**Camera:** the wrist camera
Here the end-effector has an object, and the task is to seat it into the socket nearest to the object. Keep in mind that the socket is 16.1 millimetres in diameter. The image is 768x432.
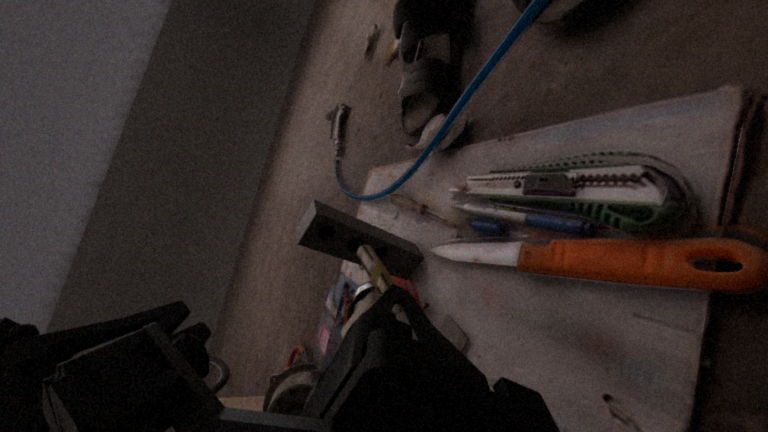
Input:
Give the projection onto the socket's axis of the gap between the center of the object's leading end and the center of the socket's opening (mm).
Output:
14.1 mm
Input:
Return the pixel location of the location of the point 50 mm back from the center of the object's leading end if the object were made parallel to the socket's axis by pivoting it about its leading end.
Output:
(379, 288)
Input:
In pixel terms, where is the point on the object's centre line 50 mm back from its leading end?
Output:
(388, 289)
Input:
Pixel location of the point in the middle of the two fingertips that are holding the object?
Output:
(394, 295)
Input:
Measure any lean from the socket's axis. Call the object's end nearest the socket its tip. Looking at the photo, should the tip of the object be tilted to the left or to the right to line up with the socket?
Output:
To the right.
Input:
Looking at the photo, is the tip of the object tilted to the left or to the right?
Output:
To the left.
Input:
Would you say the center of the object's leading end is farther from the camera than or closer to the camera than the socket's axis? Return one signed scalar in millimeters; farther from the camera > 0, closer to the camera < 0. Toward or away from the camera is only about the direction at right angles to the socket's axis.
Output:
-4.8
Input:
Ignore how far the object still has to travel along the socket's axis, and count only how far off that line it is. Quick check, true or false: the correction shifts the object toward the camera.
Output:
False
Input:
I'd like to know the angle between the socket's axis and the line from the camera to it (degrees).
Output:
38°
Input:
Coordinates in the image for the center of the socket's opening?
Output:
(355, 244)
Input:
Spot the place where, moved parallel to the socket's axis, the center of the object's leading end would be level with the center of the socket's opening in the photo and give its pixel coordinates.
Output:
(358, 238)
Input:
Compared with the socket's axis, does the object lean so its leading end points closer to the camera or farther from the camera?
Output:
closer
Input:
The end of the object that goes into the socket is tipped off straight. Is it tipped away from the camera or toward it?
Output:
toward
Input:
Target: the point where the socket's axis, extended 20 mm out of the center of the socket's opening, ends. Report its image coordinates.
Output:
(360, 257)
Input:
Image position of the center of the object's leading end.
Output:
(361, 247)
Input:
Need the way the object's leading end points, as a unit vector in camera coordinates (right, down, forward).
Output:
[-0.45, -0.53, 0.72]
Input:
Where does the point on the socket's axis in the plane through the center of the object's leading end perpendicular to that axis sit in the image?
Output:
(359, 253)
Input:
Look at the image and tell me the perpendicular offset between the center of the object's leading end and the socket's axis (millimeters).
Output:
6.4 mm
